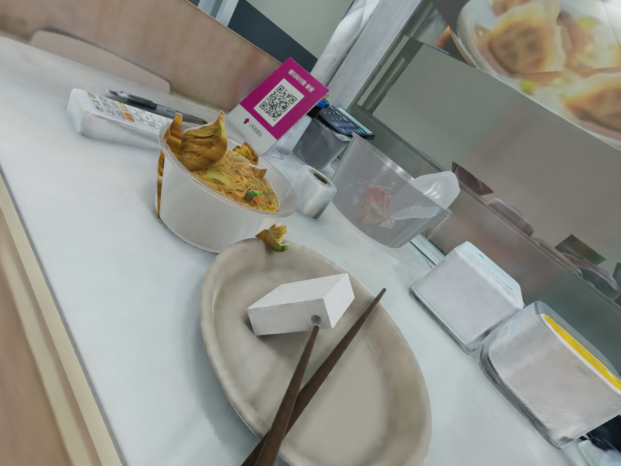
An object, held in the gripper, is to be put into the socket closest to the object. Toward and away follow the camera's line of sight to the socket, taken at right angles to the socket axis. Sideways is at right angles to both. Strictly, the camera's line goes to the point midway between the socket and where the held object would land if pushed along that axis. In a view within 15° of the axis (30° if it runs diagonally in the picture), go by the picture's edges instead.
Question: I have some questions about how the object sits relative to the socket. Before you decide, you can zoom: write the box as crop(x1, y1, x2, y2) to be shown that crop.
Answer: crop(270, 280, 370, 380)
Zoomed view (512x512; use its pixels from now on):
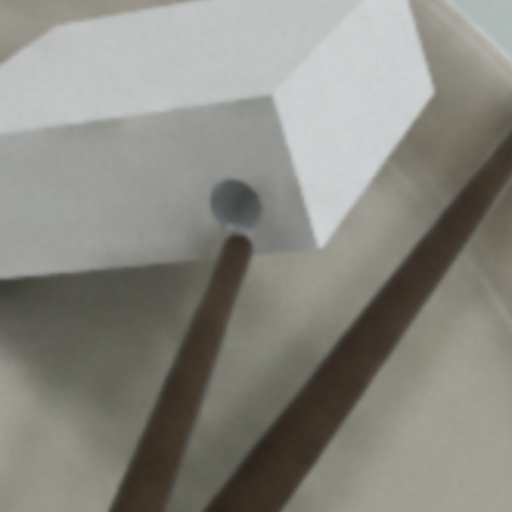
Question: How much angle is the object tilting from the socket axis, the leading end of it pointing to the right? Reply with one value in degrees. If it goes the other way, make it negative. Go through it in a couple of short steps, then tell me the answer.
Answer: Leading end at (240, 242)
30 mm back along its center line: (186, 386)
If it were straight, that would be at (130, 376)
The difference has a component of 49.0 px to the right
At about 9.84 px/mm, that's 49.0 / 9.84 = 5.0 mm
Its rear end leans asin(5.0 / 30) = 10° that way, so its leading end points to the left
So: -10
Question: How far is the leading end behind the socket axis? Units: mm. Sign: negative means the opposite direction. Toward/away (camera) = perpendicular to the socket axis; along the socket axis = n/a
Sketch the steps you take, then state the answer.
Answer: Leading end at (240, 242), socket at (235, 205)
Gap along the axis ≈ 1.6 mm
Pushed straight in, it lands at (245, 236)
Its miss has a component of 15.9 px away from the viewer
Scale that way ≈ 6.7 px/mm
Offset = 15.9 / 6.7 = 2.4 mm
So: 2.4
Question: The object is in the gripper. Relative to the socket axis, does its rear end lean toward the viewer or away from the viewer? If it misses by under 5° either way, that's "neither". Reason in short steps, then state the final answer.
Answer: Leading end at (240, 242)
30 mm back along its center line: (186, 386)
If it were straight, that would be at (130, 376)
The difference has a component of 27.7 px toward the viewer
At about 7.47 px/mm, that's 27.7 / 7.47 = 3.7 mm
Its rear end leans asin(3.7 / 30) = 7° that way, so its leading end points away from the viewer
So: toward
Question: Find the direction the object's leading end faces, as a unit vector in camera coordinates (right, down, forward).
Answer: [0.21, -0.20, 0.96]
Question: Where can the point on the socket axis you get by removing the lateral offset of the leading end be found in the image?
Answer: (230, 211)
